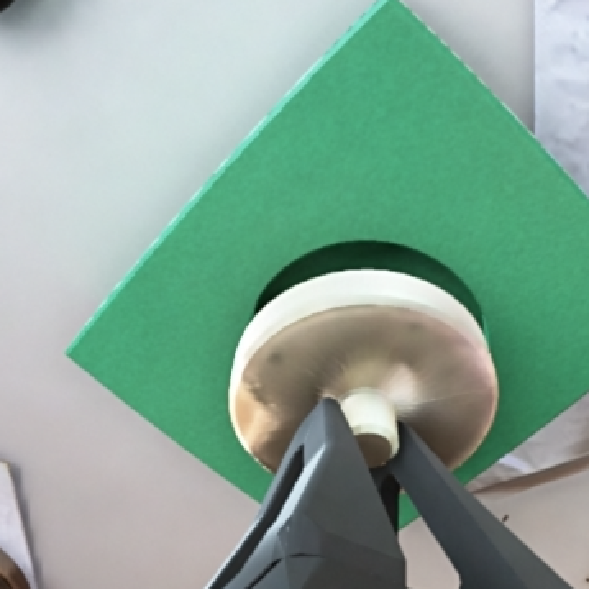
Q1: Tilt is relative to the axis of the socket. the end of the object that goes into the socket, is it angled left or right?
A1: left
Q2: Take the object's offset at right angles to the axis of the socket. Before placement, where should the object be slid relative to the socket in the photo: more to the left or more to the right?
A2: It should be slid more to the right.
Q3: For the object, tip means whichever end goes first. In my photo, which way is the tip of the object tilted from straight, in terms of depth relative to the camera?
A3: Toward the camera
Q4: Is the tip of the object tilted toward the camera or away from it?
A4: toward
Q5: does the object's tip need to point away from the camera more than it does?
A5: yes
